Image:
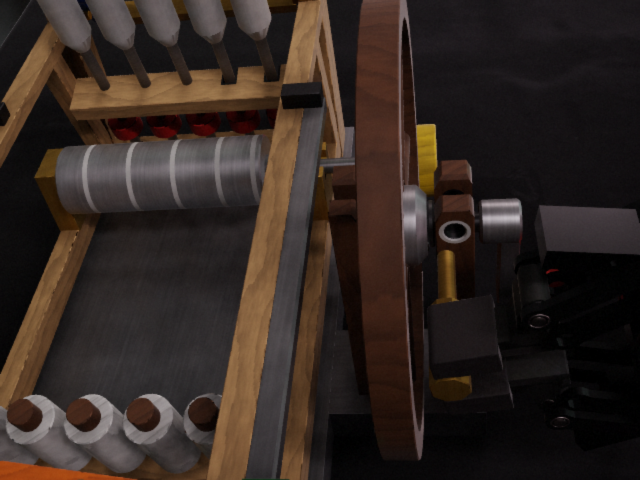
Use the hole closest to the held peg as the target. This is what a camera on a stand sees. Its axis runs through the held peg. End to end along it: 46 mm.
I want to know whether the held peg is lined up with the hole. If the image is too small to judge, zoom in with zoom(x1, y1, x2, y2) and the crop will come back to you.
zoom(340, 180, 480, 320)
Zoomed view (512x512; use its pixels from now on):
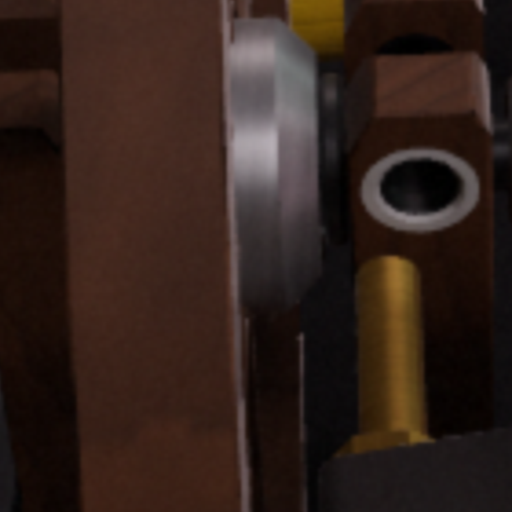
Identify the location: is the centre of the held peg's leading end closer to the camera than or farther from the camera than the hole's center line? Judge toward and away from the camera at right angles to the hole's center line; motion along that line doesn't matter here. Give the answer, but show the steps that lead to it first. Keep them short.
Leading end at (387, 269), hole at (420, 189)
Gap along the axis ≈ 1.6 mm
Pushed straight in, it lands at (387, 254)
Its miss has a component of 63.7 px farther from the camera
Scale that way ≈ 8.79 px/mm
Offset = 63.7 / 8.79 = 7.2 mm
Answer: farther
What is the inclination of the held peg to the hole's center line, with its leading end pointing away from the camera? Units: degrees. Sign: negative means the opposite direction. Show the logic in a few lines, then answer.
Leading end at (387, 269)
10 mm back along its center line: (390, 367)
If it were straight, that would be at (390, 365)
The difference has a component of 1.3 px farther from the camera
At about 8.54 px/mm, that's 1.3 / 8.54 = 0.2 mm
Its tail end leans asin(0.2 / 10) = 1° that way, so its leading end points closer to the camera
Answer: -1
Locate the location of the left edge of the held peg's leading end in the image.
(355, 270)
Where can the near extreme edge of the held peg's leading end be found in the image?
(386, 247)
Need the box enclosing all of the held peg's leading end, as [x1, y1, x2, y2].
[355, 247, 419, 290]
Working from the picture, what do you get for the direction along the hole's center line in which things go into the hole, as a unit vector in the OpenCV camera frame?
[0.08, -0.73, 0.68]
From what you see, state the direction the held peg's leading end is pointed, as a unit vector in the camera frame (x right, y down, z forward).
[0.08, -0.74, 0.67]
